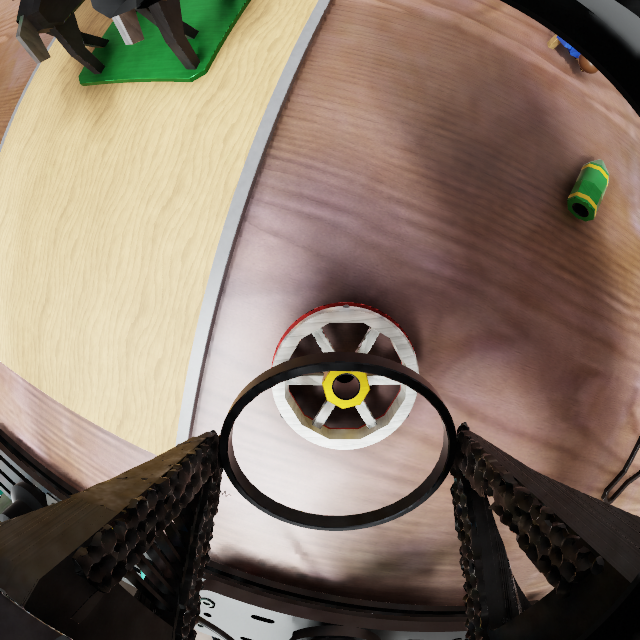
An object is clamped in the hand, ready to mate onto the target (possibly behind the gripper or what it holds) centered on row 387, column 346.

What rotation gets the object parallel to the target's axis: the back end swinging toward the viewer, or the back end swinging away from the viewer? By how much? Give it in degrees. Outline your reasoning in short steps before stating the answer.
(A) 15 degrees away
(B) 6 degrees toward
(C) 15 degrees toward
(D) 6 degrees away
If it were straight, the object would be seen about 29° from end-on
It's seen about 44° from end-on
Its back end leans 44 - 29 = 15° away from the viewer, so its leading end points toward the viewer
=> C

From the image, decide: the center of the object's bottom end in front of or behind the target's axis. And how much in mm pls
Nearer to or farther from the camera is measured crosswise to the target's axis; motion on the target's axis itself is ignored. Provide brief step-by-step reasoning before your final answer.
Leading end at [338, 454], target at [346, 387]
Gap along the axis ≈ 39.8 mm
Pushed straight on, it lands at [337, 409]
Its miss has a component of 21.5 px away from the viewer
Scale that way ≈ 2.22 px/mm
Offset = 21.5 / 2.22 = 9.7 mm
=> 9.7 mm behind
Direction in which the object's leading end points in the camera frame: [0.03, -0.34, 0.94]
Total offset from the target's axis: 10.6 mm
